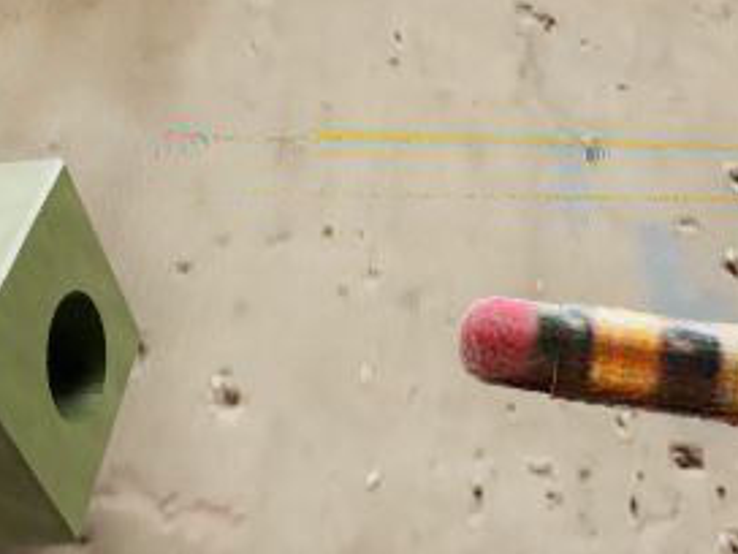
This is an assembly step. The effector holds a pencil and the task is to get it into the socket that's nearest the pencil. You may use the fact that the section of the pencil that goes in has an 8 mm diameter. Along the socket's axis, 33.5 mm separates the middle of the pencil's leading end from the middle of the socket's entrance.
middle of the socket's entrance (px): (78, 356)
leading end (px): (458, 335)
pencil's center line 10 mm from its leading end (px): (581, 353)
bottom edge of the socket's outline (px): (79, 424)
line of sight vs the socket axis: 64°
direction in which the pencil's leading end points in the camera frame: [-0.98, -0.12, 0.16]
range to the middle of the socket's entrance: 8.2 cm
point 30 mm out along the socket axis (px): (416, 335)
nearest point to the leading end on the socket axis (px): (458, 332)
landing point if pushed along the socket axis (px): (76, 360)
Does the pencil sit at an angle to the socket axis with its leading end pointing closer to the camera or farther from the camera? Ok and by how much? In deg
0°
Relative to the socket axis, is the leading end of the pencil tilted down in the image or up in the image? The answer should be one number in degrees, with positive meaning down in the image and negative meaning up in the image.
-12
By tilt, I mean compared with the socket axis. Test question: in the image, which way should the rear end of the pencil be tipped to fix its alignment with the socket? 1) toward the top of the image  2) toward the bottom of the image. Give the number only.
1
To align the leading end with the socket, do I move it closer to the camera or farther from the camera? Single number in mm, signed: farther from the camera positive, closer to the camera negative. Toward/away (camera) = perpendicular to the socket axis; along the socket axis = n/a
0.4
